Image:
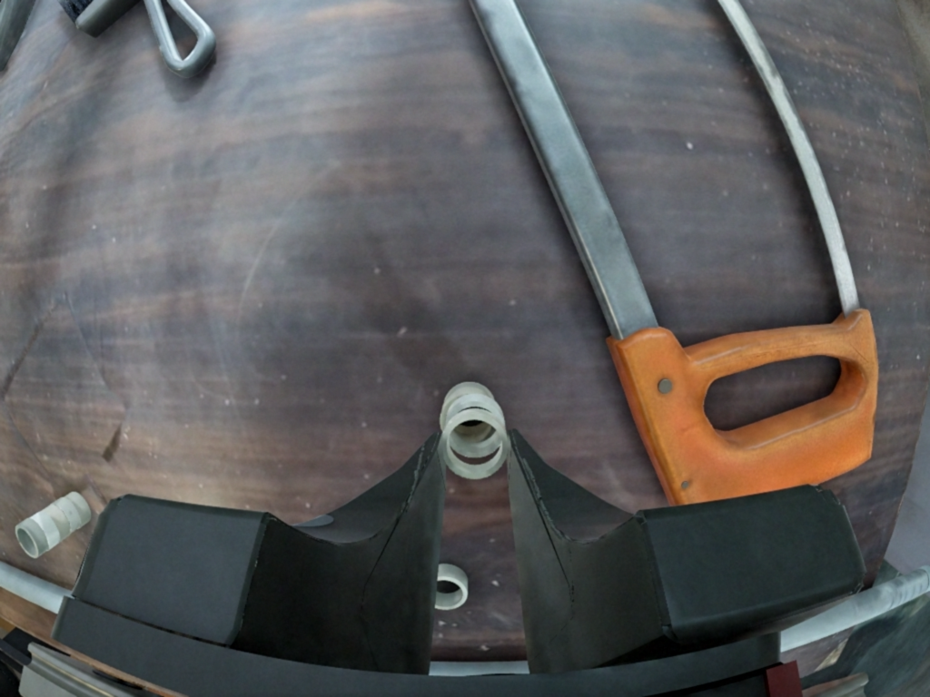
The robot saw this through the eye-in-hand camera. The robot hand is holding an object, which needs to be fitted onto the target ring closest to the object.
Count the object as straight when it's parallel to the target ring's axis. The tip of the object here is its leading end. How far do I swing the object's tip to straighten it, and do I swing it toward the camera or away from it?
9°, toward the camera
